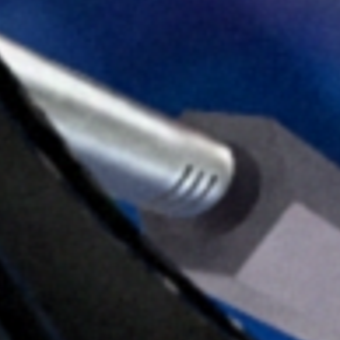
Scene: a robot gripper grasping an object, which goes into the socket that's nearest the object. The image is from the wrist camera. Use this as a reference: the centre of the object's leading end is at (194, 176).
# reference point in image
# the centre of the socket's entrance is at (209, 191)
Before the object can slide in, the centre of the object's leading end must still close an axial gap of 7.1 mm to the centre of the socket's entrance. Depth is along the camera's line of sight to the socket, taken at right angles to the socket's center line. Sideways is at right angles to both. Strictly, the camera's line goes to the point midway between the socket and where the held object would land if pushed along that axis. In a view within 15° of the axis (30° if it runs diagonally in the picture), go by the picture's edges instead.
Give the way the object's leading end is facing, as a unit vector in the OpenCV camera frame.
[0.48, 0.27, 0.83]
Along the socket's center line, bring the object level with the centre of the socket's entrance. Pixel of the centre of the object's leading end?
(222, 193)
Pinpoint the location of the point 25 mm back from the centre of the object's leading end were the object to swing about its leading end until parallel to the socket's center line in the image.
(79, 106)
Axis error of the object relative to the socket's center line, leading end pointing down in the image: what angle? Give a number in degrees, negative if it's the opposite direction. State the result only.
-4
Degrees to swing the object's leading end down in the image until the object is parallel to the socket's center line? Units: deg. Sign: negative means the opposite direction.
4
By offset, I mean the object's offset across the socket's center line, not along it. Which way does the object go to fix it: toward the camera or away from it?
Away from the camera, 1.6 mm.
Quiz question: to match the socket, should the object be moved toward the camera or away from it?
Away from it
